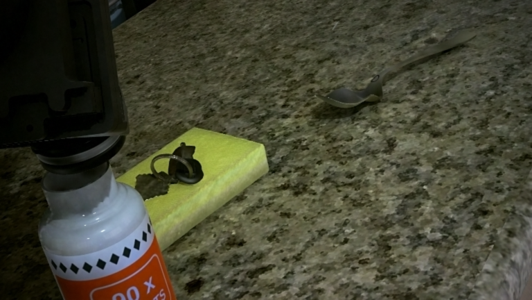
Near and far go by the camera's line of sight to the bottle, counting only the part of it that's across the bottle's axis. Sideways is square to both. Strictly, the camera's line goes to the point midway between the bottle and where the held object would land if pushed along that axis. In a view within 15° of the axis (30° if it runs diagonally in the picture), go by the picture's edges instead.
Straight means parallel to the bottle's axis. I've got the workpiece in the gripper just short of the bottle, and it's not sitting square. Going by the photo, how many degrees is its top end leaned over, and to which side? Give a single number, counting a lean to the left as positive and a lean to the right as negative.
2°
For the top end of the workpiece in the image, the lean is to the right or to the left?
left
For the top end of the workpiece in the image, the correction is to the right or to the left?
right
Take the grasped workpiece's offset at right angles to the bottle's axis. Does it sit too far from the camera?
Yes.
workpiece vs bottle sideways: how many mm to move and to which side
7.2 mm, left
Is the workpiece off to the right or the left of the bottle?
It's off to the right.
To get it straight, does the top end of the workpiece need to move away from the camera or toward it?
Away
